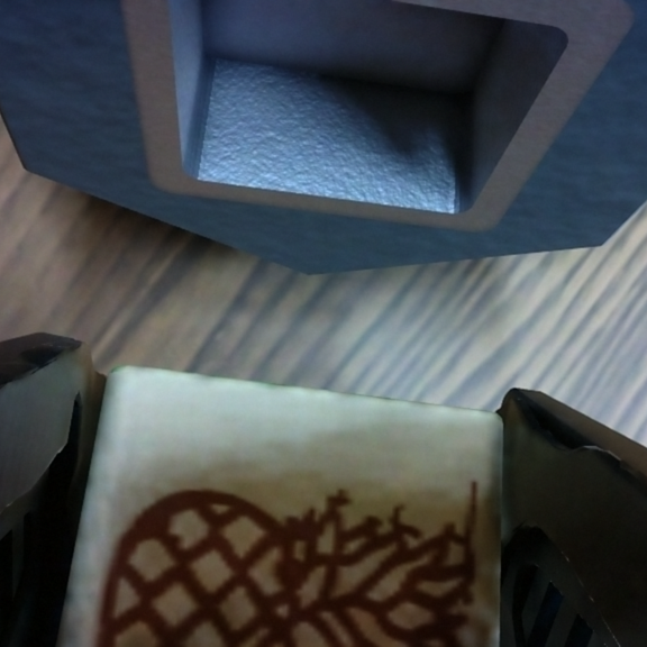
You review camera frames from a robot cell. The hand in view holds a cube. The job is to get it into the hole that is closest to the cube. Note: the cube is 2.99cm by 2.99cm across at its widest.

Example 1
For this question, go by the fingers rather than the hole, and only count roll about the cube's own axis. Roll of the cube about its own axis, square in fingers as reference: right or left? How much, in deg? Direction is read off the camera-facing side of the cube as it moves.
1 degree right

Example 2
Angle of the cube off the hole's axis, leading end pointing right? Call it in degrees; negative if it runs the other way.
1

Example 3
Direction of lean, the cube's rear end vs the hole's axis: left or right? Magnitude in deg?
1 degree left

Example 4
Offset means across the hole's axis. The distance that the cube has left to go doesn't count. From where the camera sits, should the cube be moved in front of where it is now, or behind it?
behind

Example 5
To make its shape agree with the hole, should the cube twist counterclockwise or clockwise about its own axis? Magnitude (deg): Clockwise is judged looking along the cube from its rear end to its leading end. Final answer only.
2 degrees counterclockwise

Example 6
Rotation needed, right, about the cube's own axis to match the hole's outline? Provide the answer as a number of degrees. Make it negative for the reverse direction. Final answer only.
-2
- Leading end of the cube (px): [292, 430]
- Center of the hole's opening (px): [347, 115]
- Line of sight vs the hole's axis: 56 degrees
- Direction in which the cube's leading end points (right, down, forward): [0.08, -0.93, 0.35]
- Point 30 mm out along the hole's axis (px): [324, 389]

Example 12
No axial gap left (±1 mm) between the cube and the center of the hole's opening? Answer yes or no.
No
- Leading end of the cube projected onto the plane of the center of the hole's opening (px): [324, 103]
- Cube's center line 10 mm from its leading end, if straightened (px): [281, 545]
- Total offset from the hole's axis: 3.1 mm
